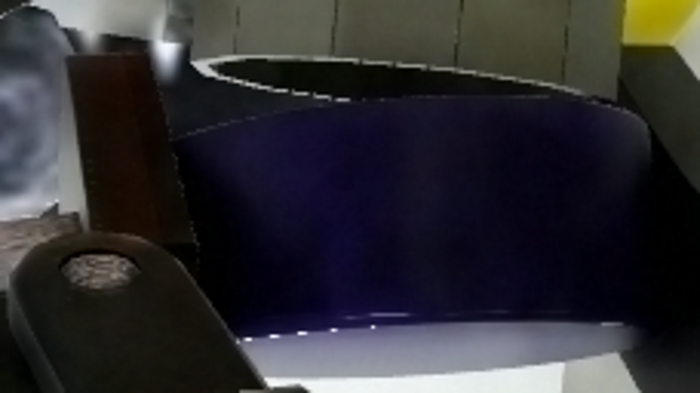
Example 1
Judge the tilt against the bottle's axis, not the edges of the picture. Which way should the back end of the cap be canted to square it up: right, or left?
It should be canted left.

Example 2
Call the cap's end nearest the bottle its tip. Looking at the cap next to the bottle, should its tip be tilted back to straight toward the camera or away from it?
Its tip should be tilted back toward the camera.

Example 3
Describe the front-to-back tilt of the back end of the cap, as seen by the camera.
Leaning toward the camera

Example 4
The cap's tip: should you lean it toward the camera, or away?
toward
